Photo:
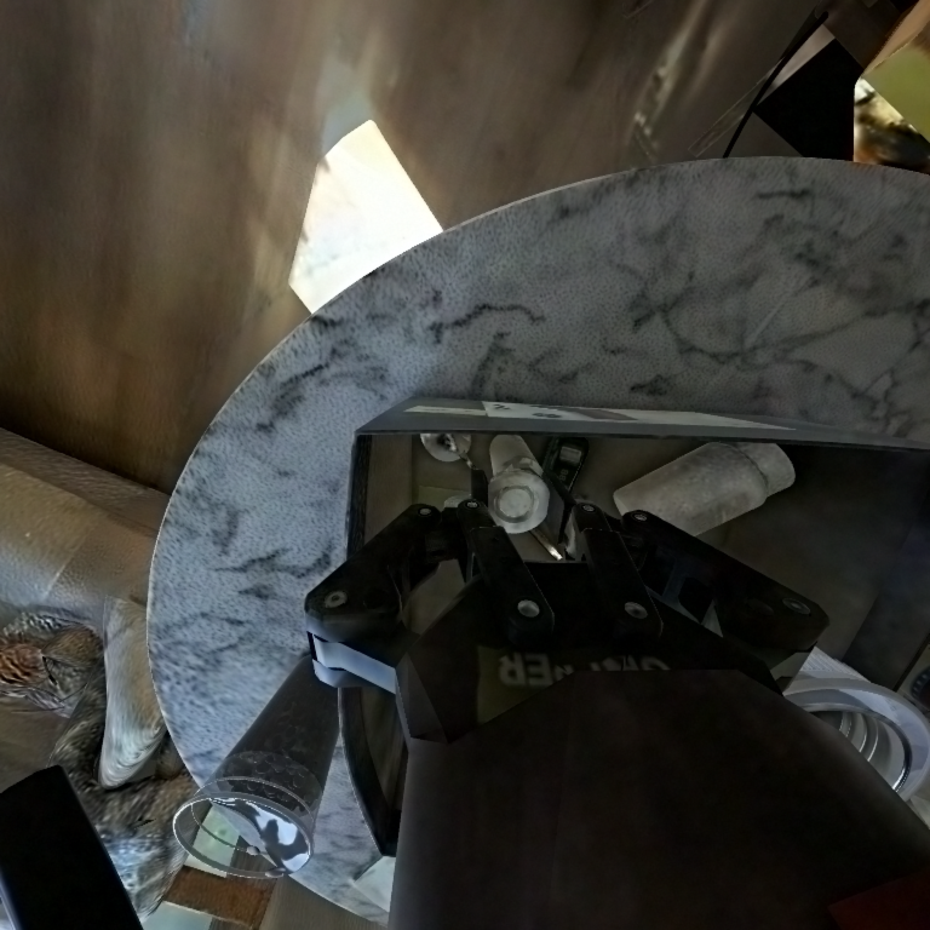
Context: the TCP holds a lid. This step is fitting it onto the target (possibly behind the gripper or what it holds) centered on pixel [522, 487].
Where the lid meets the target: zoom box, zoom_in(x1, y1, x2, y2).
zoom_in(430, 430, 560, 560)
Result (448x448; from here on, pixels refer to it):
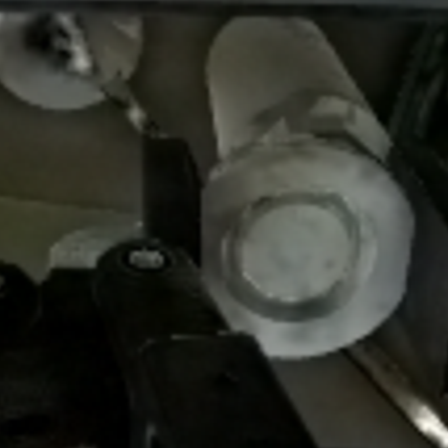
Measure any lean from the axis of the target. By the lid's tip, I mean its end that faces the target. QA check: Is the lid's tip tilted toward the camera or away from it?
The tip is tilted 5.1° toward the camera.
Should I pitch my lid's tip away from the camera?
Yes.
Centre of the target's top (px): (318,198)
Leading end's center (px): (284,217)
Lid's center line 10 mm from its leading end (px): (294,248)
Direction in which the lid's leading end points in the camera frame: [-0.01, -0.38, 0.93]
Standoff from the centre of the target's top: 1.8 mm
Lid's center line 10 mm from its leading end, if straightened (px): (292,243)
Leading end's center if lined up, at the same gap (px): (320,202)
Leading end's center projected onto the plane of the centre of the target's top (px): (283,212)
